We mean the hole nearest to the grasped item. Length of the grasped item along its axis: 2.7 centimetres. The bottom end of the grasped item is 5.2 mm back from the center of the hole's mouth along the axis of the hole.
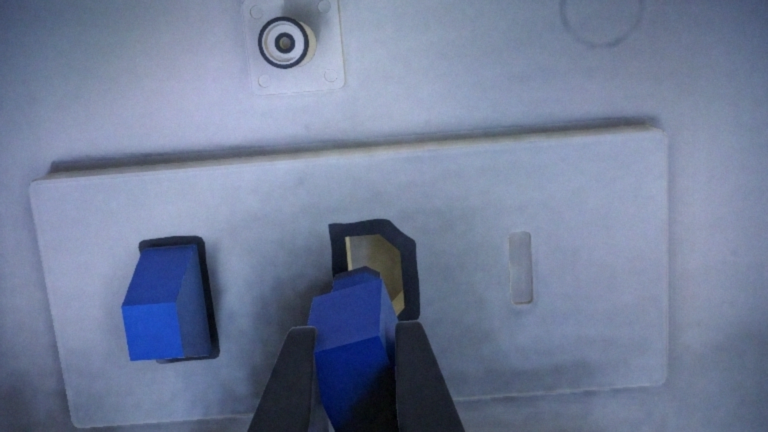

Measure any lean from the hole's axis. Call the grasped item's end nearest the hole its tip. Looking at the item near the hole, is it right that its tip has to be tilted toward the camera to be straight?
No
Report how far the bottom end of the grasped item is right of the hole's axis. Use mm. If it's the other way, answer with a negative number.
-0.5
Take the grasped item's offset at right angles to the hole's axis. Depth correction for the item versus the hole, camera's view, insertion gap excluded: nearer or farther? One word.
nearer
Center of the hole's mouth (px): [374, 283]
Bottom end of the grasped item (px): [370, 307]
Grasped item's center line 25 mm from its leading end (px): [363, 395]
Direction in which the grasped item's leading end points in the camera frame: [0.02, -0.42, 0.91]
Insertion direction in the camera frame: [0.00, -0.21, 0.98]
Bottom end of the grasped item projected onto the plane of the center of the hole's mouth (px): [370, 298]
